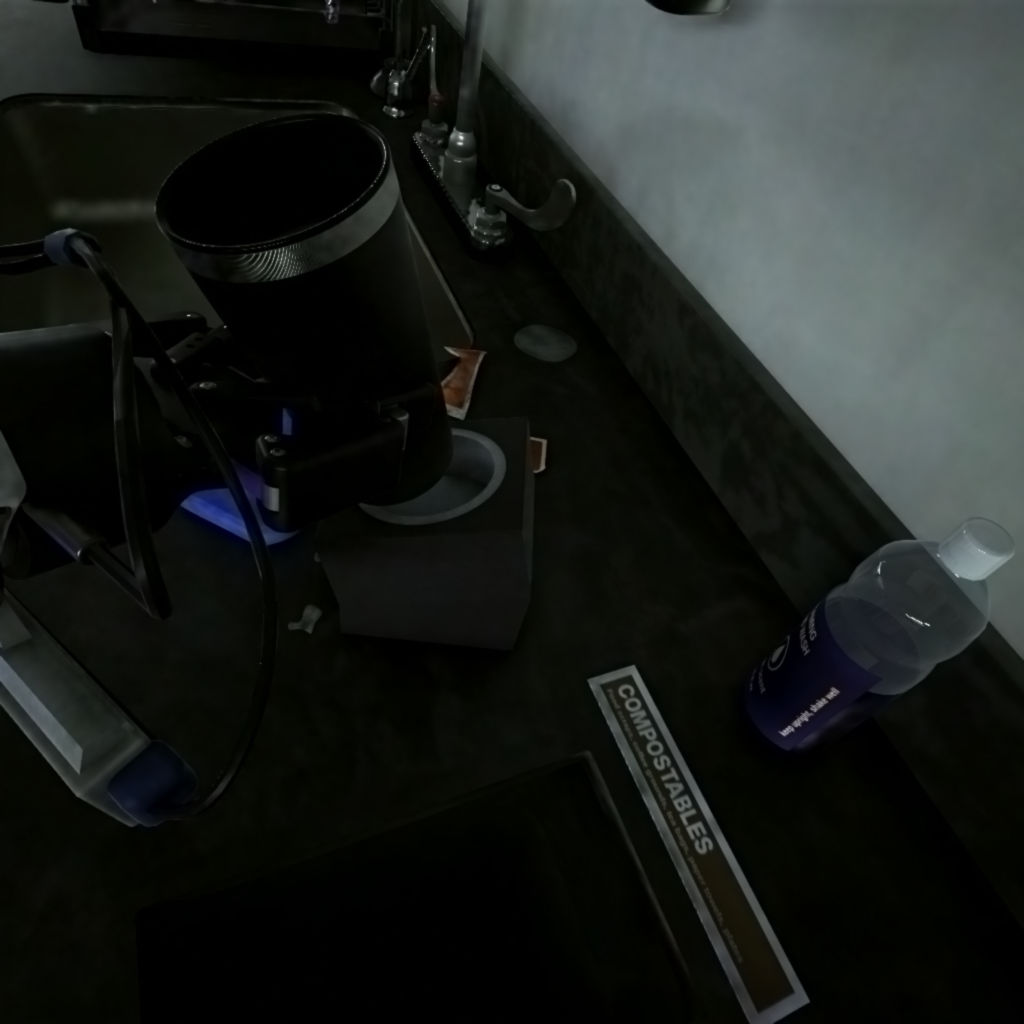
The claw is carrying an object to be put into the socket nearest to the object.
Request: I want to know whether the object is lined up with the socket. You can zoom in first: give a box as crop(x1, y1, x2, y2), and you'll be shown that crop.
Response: crop(100, 0, 720, 620)
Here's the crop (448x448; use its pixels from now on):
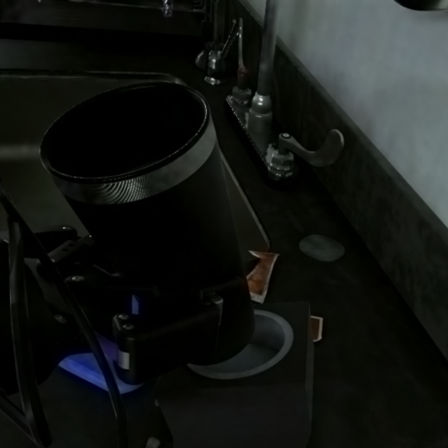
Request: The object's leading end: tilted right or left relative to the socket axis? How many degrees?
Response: right, 5°
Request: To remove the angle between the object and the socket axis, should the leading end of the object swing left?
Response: yes
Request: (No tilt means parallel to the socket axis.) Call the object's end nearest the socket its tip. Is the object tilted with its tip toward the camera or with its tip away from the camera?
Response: It's tilted 14° with its tip away from the camera.
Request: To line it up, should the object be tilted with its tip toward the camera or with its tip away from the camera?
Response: Tilt it 14° with its tip toward the camera.
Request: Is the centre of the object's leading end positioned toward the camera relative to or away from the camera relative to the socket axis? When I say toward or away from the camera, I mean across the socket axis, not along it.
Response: away
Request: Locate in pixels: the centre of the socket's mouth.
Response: x=238, y=341
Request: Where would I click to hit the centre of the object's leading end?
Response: x=212, y=330
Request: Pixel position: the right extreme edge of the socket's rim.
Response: x=283, y=330
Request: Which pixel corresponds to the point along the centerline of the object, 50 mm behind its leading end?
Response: x=193, y=285
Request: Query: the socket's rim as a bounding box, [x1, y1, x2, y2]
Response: [190, 313, 285, 373]
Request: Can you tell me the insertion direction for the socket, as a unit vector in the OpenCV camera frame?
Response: [0.11, 0.75, 0.66]
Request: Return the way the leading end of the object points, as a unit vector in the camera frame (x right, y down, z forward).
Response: [0.12, 0.55, 0.82]
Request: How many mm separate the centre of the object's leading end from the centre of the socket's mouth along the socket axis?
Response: 11.8 mm
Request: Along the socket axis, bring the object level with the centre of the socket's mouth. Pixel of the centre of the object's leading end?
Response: x=215, y=342
